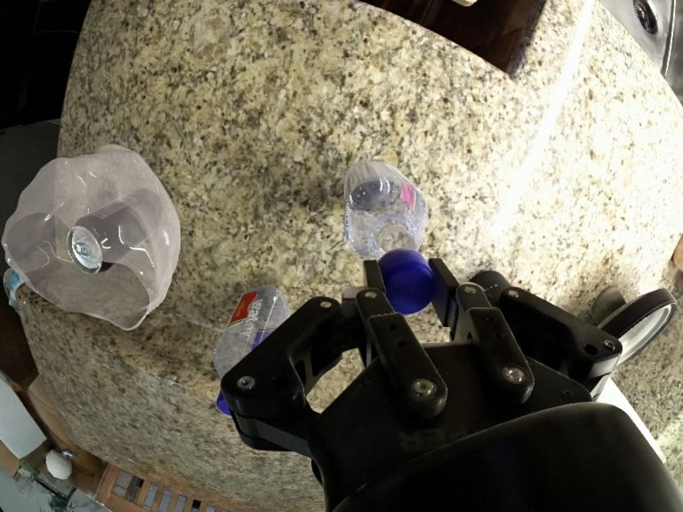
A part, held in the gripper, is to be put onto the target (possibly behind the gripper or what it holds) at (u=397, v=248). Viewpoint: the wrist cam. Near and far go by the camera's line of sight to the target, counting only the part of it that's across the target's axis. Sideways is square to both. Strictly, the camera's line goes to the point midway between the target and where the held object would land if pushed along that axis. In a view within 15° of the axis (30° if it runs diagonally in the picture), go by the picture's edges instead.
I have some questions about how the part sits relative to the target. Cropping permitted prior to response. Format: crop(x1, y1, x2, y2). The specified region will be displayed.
crop(340, 170, 470, 300)
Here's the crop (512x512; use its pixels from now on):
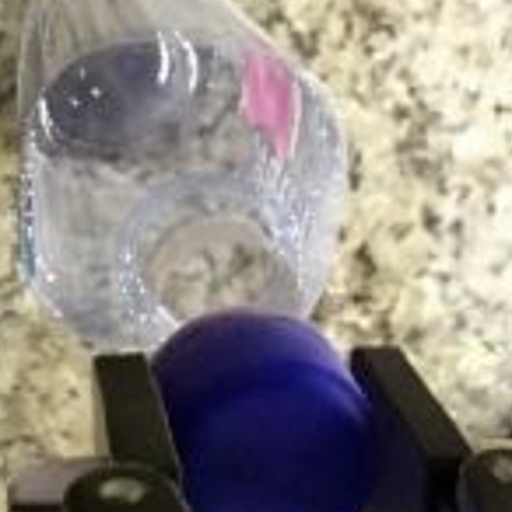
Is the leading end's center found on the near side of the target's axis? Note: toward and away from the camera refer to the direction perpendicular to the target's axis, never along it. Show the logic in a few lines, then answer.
Leading end at (242, 407), target at (226, 307)
Gap along the axis ≈ 23.5 mm
Pushed straight on, it lands at (216, 337)
Its miss has a component of 24.5 px to the far side
Scale that way ≈ 5.69 px/mm
Offset = 24.5 / 5.69 = 4.3 mm
=> no
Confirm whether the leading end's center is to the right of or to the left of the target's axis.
left
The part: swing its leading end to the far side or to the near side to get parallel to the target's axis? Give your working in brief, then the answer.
If it were straight, the part would be seen about 30° from end-on
It's seen about 26° from end-on
Its tail end leans 30 - 26 = 4° to the near side, so its leading end points to the far side
=> near side
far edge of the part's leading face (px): (276, 494)
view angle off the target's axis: 26°
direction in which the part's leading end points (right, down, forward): [0.00, -0.35, 0.94]
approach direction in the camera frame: [0.00, -0.42, 0.91]
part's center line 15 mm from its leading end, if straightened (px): (262, 461)
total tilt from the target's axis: 4°
